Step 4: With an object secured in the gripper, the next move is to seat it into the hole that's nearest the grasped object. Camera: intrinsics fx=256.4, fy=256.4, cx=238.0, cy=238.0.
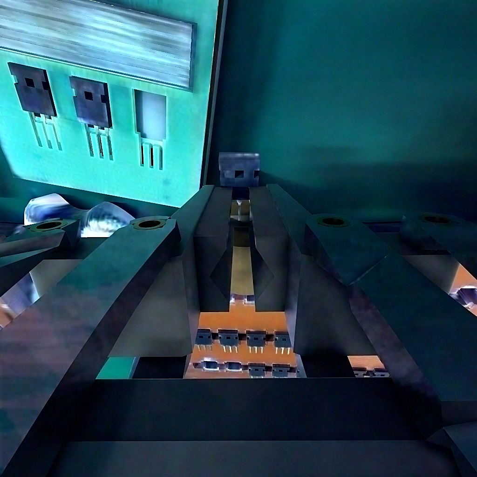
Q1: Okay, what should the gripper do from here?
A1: Tilt the object's rear end 12 deg farther from the camera, pivoting on its leading end. Roll it 2 deg clockwise, as seen from its rear end. Move the object 3.0 mm right and 3.0 mm farther from the camera. Then slide it straight in.
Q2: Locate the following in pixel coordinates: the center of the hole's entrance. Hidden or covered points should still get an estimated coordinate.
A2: (245, 221)
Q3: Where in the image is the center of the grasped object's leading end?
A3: (239, 220)
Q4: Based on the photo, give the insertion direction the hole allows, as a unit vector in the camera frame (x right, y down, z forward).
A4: [0.04, 0.77, 0.63]
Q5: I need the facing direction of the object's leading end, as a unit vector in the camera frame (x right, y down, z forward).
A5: [0.01, 0.62, 0.78]
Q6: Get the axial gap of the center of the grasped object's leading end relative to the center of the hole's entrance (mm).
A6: 2.7
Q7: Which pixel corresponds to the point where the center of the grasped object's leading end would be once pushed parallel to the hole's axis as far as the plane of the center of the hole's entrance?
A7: (239, 224)
